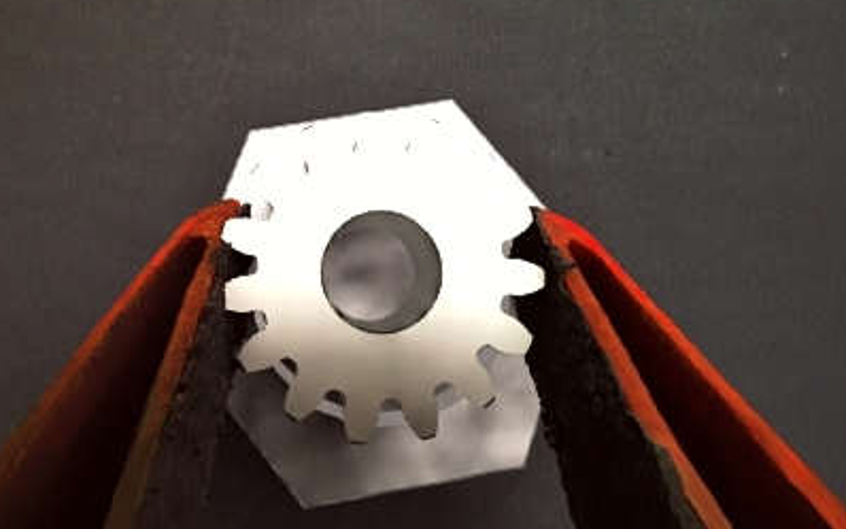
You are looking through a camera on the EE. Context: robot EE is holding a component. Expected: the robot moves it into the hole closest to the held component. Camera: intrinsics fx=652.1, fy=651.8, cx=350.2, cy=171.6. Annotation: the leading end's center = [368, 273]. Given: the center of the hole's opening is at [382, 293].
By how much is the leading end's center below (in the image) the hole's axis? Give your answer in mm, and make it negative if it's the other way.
-3.3

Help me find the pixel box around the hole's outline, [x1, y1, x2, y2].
[255, 167, 509, 426]

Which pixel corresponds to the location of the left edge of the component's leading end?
[239, 273]

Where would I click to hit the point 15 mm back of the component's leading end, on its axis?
[375, 272]

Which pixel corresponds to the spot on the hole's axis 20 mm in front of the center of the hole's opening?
[392, 296]

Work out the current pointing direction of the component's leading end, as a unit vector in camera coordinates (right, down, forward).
[-0.04, 0.17, 0.99]

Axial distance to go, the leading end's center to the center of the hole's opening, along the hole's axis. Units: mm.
Can't tell exactly when looking along the axis: roughly 0 to 10 mm. A look from the side would help.

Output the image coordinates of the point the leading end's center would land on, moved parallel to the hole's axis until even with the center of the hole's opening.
[367, 273]

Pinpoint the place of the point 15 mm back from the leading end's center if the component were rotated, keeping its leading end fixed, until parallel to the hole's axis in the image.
[374, 272]
